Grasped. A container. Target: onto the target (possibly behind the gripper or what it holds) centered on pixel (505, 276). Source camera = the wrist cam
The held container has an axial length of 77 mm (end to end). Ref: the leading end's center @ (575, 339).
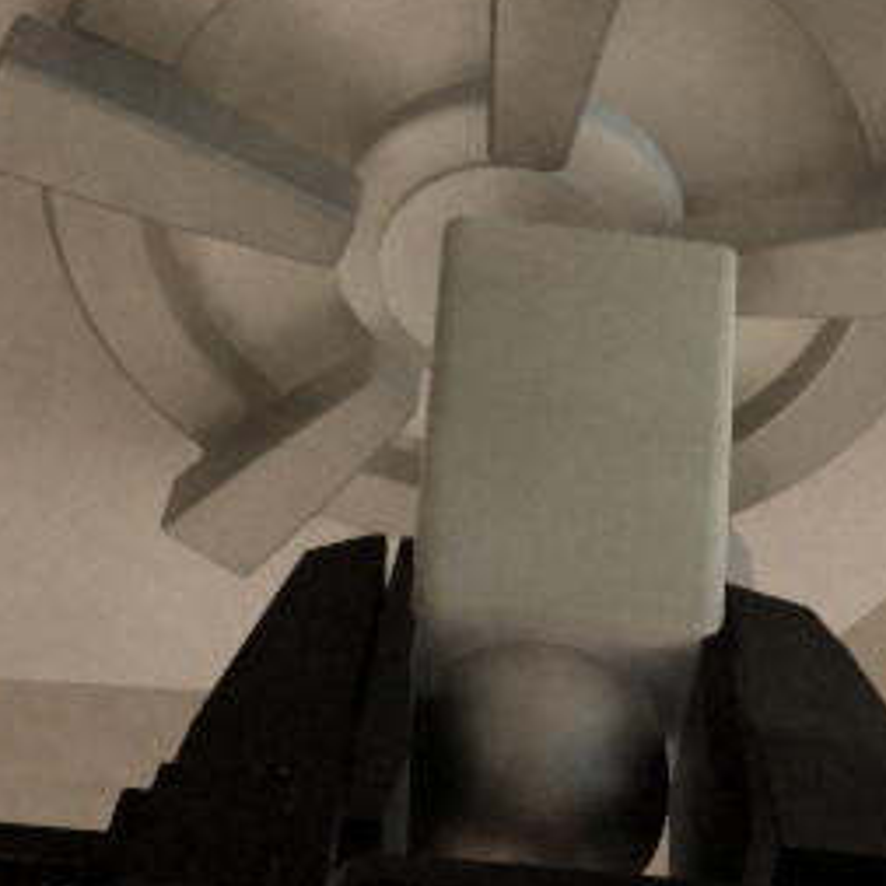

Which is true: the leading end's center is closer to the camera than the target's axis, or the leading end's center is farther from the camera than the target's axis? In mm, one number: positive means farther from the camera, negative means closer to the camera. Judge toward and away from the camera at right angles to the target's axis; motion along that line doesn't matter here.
-7
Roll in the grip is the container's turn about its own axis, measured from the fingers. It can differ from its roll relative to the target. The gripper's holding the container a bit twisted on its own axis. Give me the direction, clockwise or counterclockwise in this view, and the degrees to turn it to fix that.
Counterclockwise, 2°
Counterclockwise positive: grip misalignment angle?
-2°
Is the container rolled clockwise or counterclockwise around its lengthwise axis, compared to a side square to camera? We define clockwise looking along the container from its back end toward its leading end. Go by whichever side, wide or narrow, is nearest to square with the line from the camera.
Clockwise
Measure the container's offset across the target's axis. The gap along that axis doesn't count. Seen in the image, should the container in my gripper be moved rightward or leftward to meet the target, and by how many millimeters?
Leftward, 10 mm
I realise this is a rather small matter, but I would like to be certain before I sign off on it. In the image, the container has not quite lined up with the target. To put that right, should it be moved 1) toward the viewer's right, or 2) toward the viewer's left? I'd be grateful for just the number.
2
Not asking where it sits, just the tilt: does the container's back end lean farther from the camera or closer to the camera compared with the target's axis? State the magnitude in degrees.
0°
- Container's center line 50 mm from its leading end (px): (555, 660)
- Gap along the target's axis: 21 mm
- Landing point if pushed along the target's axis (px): (578, 237)
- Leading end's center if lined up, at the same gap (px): (496, 378)
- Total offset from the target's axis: 12 mm
